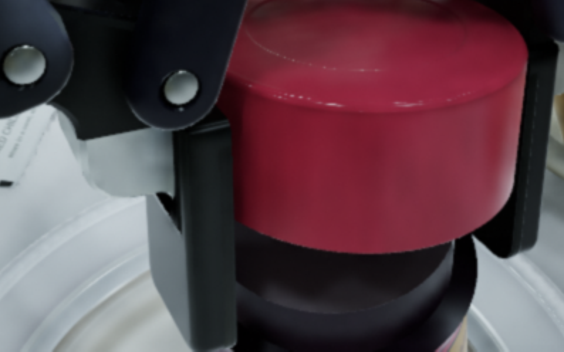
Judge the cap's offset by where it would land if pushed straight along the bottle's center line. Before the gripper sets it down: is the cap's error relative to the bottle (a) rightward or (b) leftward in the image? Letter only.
a

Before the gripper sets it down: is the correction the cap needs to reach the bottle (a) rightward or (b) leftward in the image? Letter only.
b

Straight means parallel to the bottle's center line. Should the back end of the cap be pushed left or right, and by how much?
Left, 3°

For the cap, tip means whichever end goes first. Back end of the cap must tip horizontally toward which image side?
Left

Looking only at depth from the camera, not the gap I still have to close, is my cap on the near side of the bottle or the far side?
It's on the near side.

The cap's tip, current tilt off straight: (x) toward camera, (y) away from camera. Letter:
x

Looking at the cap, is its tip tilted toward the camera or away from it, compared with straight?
toward

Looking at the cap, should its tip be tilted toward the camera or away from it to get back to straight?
away
